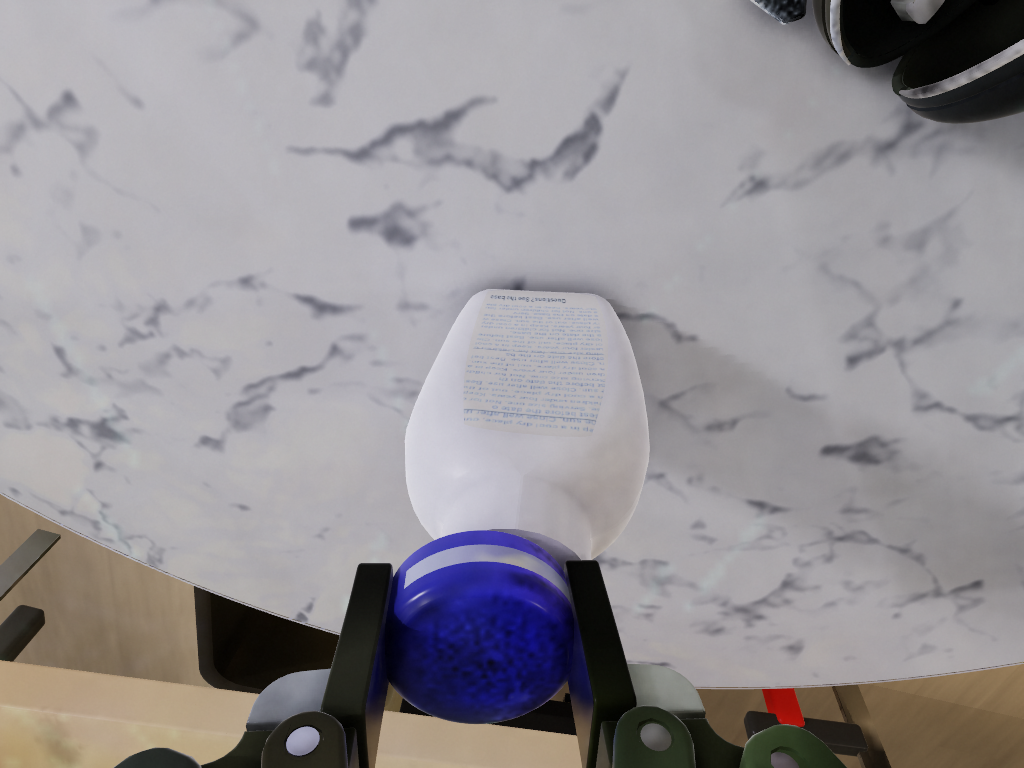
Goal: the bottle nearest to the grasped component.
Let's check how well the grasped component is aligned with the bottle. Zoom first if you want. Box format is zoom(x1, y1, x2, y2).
zoom(290, 418, 640, 768)
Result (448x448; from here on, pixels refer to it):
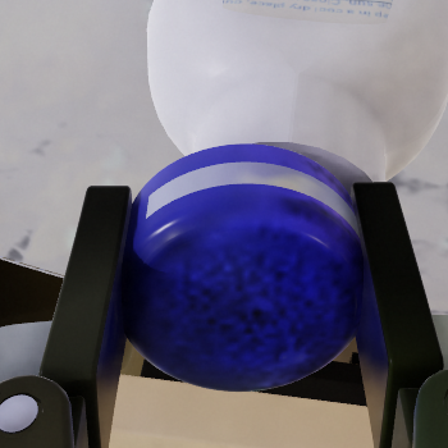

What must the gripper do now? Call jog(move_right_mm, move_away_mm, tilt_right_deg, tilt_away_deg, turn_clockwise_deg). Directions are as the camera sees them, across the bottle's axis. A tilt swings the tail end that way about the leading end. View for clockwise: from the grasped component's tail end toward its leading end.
jog(6.7, -0.9, -6, 7, 0)

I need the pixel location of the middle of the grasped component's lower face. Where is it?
(242, 237)

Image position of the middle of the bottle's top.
(283, 220)

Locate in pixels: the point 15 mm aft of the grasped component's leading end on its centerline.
(242, 306)

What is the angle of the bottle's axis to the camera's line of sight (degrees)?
47.9°

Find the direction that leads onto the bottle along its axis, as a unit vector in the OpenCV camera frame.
[0.07, -0.50, 0.87]

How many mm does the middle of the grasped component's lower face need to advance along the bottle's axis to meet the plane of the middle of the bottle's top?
4.0 mm

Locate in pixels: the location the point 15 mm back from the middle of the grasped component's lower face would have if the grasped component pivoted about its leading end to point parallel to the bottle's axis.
(231, 313)

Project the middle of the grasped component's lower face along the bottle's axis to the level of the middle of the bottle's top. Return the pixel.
(245, 219)
